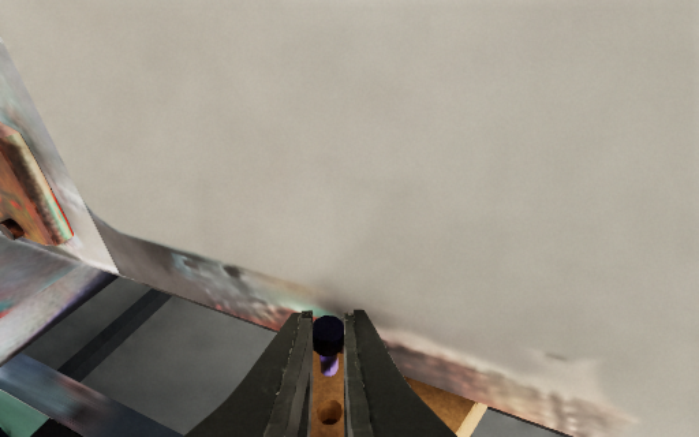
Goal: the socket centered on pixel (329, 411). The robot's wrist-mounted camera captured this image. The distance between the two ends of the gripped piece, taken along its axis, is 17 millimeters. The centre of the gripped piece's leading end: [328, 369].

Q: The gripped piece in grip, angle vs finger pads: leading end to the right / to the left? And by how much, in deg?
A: 0 deg
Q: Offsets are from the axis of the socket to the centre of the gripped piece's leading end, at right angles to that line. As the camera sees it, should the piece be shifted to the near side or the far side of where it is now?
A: the near side
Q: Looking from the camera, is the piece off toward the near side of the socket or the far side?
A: Far side
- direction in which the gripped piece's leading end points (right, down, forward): [-0.01, 0.83, 0.56]
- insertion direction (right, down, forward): [-0.01, 0.82, 0.58]
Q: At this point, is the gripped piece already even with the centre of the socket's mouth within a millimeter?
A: no
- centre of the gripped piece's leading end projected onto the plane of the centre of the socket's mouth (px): [329, 383]
